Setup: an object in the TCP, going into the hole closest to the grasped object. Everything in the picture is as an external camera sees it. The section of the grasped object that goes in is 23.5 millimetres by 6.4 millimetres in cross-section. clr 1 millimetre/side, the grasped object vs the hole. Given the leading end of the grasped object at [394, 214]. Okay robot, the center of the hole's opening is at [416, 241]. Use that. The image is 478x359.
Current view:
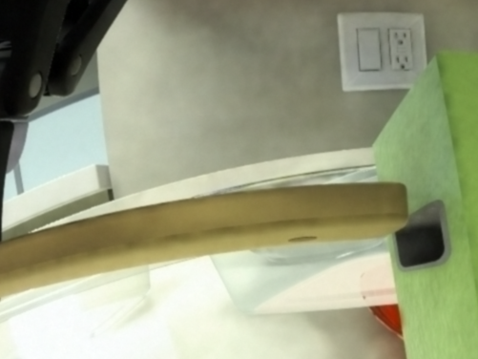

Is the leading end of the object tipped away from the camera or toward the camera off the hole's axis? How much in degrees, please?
away, 3°
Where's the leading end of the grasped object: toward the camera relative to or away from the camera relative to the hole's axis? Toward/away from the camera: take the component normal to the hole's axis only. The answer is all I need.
toward
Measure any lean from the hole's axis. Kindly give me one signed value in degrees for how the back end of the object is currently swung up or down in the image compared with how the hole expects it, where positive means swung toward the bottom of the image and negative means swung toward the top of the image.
-6°
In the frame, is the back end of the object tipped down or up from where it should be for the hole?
up
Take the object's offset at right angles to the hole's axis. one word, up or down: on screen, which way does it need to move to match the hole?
down
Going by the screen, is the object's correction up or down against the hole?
The correction is down on the screen.
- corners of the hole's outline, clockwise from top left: [394, 228], [437, 203], [446, 258], [400, 269]
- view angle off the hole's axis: 72°
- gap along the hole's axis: 4.4 mm
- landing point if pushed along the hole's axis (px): [419, 211]
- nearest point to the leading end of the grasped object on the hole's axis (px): [392, 244]
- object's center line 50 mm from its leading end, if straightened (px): [93, 281]
